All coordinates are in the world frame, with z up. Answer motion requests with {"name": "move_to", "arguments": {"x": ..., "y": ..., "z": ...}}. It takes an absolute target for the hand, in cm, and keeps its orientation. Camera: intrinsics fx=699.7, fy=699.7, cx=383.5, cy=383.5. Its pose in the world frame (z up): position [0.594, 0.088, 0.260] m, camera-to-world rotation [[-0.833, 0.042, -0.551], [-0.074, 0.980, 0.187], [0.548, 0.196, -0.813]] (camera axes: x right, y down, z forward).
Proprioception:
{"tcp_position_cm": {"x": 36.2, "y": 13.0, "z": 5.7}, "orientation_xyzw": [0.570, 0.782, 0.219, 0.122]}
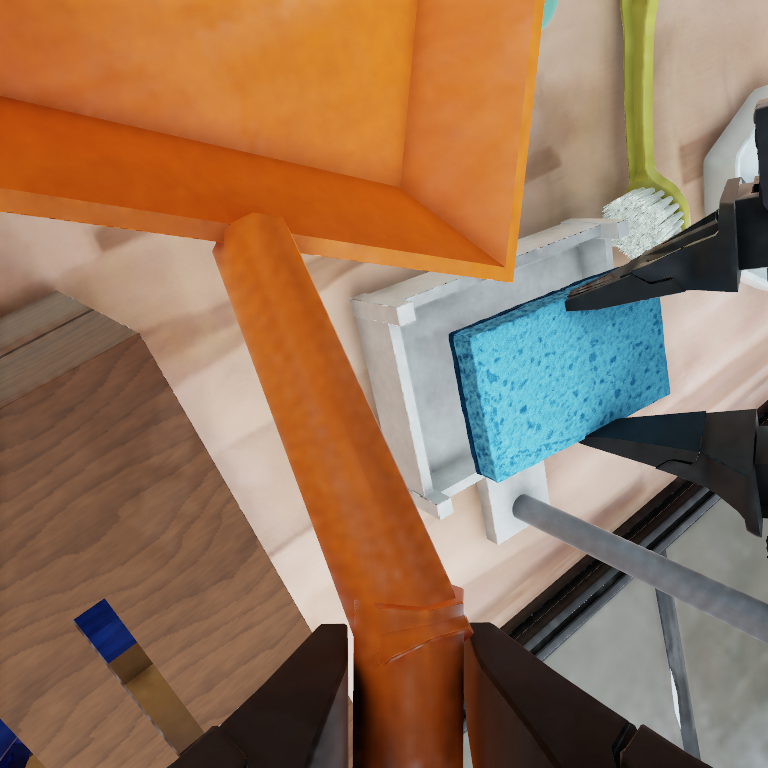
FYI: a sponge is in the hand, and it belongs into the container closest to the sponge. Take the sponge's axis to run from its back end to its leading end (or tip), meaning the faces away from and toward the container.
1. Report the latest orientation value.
[0.570, 0.782, 0.219, 0.122]
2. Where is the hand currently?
{"x": 36.2, "y": 13.0, "z": 5.7}
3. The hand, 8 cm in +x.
{"name": "move_to", "arguments": {"x": 44.2, "y": 13.0, "z": 5.7}}
